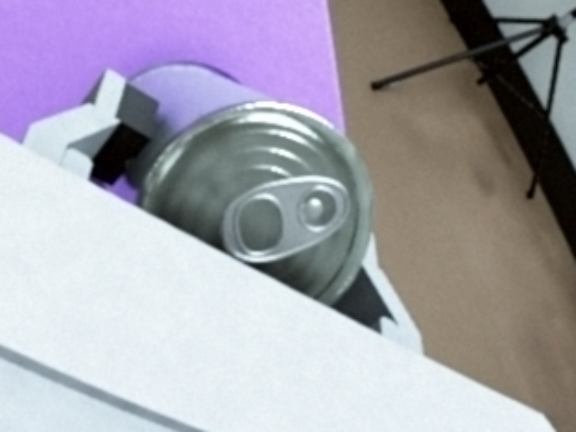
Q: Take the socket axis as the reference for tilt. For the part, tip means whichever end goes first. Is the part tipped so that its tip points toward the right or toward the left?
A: Its tip points toward the left.
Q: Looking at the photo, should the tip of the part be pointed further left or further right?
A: It should be pointed further right.
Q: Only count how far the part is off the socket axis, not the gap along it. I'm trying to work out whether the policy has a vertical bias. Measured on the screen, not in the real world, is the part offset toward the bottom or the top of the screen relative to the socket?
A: Top
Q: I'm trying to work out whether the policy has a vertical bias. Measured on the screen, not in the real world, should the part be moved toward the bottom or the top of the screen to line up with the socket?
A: Bottom
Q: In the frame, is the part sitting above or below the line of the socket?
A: Above
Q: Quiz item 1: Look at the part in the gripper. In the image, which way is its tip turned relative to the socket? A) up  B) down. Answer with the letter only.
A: A
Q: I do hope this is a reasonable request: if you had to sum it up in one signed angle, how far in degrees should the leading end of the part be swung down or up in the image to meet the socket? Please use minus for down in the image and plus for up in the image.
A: -13°
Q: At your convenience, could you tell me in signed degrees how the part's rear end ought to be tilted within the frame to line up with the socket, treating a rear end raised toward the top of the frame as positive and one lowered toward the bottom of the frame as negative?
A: +13°
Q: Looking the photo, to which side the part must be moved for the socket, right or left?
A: Right
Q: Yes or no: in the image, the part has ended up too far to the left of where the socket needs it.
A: Yes
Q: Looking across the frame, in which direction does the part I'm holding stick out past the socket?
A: To the left.
